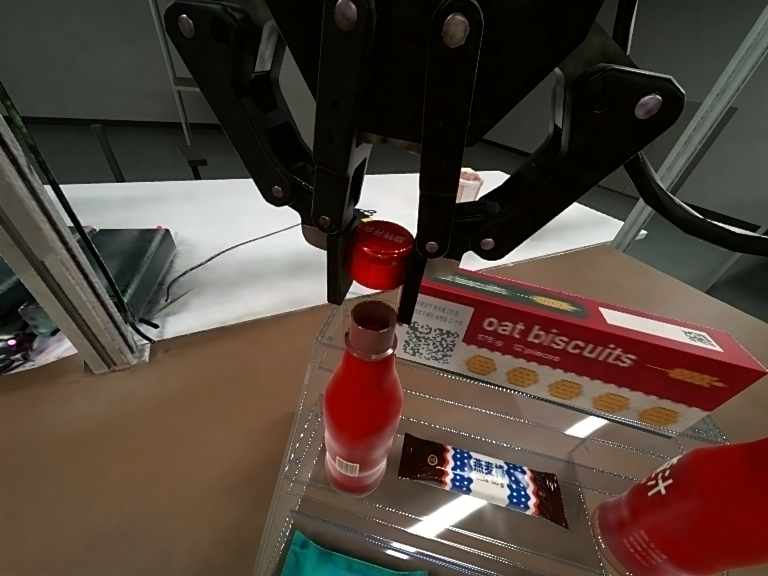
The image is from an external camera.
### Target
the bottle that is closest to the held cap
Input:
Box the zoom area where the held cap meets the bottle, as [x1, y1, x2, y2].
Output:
[290, 210, 460, 380]
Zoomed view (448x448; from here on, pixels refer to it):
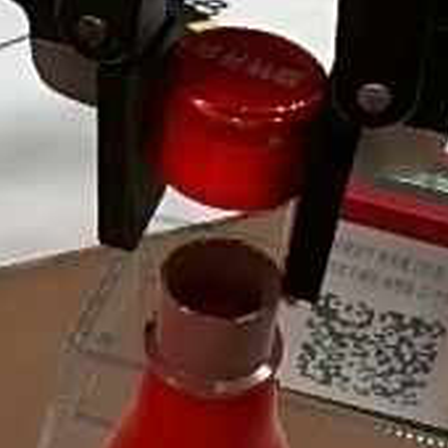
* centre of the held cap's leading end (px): (233, 158)
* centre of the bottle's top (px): (221, 275)
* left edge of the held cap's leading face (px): (153, 147)
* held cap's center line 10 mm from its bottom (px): (240, 111)
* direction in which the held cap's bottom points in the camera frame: [-0.13, 0.74, 0.66]
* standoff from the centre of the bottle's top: 24.7 mm
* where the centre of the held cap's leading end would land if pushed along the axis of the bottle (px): (220, 264)
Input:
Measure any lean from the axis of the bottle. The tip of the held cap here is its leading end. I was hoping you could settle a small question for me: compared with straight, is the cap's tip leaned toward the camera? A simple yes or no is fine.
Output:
No
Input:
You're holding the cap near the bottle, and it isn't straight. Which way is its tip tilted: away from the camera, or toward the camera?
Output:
away
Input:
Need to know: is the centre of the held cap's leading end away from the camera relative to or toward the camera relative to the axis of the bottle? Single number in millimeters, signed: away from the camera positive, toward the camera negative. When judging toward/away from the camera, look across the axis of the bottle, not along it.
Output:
3.1
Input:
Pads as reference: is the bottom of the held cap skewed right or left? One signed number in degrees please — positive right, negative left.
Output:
-1
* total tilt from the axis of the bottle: 5°
